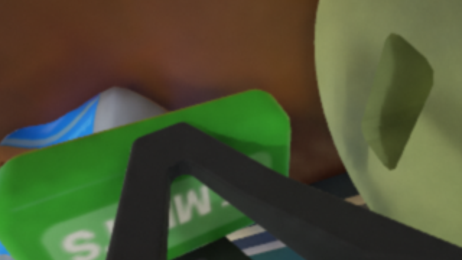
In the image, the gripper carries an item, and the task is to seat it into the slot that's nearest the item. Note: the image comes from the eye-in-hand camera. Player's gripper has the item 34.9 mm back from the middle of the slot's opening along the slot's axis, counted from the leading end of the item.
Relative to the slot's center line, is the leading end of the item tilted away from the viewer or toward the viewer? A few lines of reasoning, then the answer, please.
If it were straight, the item would be seen about 76° from end-on
It's seen about 71° from end-on
Its back end leans 76 - 71 = 5° toward the viewer, so its leading end points away from the viewer
Answer: Away
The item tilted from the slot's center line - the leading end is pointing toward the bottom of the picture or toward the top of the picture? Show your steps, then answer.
Leading end at (281, 149)
50 mm back along its center line: (135, 201)
If it were straight, that would be at (135, 194)
The difference has a component of 6.2 px toward the bottom of the picture
At about 3.31 px/mm, that's 6.2 / 3.31 = 1.9 mm
Its back end leans asin(1.9 / 50) = 2° that way, so its leading end points toward the top of the picture
Answer: Up
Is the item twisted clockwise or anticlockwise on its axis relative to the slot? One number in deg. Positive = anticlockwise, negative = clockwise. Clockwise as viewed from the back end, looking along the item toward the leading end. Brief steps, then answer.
Across its leading end, its midline runs from (270, 133) to (292, 166)
Matched to the slot, that would run from (270, 131) to (292, 168)
So it's rolled about 7° anticlockwise
Answer: 7
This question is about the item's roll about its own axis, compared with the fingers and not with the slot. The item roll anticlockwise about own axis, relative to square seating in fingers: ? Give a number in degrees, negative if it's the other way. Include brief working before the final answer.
Across its leading end, its midline runs from (270, 133) to (292, 166)
Square in the fingers, that would run from (270, 131) to (292, 167)
So it's rolled about 7° anticlockwise
Answer: 7
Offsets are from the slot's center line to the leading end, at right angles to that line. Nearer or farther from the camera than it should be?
farther
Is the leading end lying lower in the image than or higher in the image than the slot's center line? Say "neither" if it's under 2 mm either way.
Lower
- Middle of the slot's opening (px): (390, 107)
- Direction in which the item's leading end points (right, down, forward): [0.90, -0.24, 0.38]
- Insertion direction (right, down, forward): [0.93, -0.23, 0.29]
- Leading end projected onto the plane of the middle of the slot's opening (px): (364, 122)
